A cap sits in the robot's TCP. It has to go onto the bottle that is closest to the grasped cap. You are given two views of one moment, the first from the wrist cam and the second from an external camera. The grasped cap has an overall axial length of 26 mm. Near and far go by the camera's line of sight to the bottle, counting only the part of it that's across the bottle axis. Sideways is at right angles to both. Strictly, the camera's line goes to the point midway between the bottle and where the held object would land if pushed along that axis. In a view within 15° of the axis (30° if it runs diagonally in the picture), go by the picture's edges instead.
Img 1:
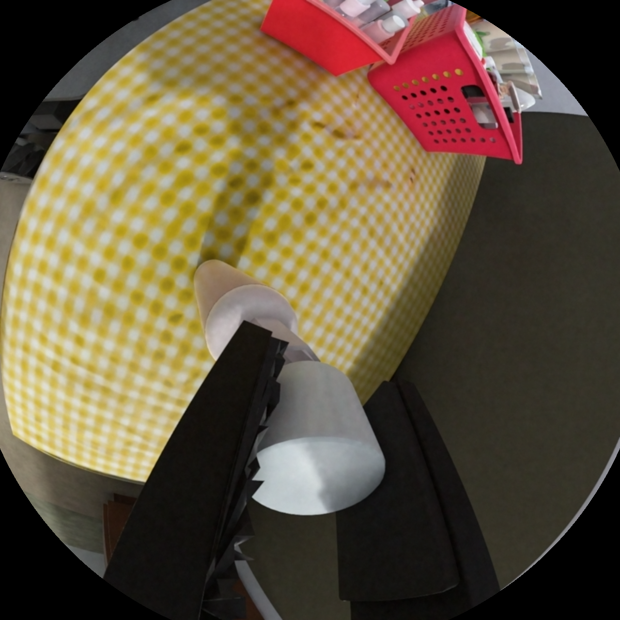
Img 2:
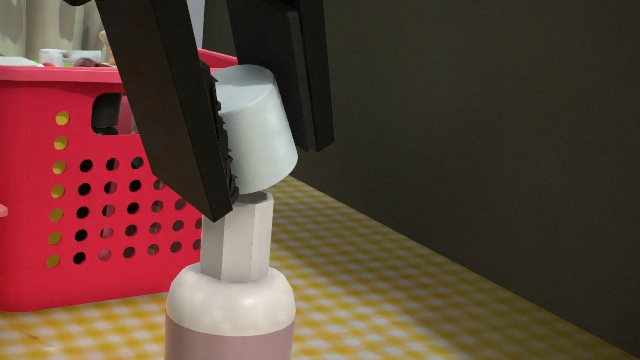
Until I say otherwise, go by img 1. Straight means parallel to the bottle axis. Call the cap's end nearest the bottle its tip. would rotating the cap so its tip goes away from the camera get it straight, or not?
no

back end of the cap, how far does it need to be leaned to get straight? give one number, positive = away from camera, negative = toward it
+20.6°

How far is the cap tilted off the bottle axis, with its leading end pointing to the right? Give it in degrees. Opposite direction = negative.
19.7

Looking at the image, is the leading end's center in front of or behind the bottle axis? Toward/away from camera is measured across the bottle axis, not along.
behind

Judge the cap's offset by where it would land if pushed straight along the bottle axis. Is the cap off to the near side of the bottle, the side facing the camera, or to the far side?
far

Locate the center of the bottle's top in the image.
(289, 377)

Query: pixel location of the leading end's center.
(306, 403)

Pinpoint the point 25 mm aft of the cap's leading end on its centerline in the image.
(314, 481)

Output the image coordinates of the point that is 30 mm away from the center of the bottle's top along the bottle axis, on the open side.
(360, 453)

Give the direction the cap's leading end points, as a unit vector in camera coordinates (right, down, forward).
[-0.06, -0.22, 0.97]

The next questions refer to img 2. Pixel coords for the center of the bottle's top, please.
(238, 194)

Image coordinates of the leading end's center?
(253, 167)

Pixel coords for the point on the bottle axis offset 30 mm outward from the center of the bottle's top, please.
(246, 89)

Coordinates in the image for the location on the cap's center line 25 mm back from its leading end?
(228, 90)

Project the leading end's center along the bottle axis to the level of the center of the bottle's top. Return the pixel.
(251, 196)

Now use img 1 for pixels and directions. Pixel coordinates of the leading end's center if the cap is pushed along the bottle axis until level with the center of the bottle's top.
(291, 386)

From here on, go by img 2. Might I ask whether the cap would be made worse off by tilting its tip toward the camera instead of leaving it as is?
No
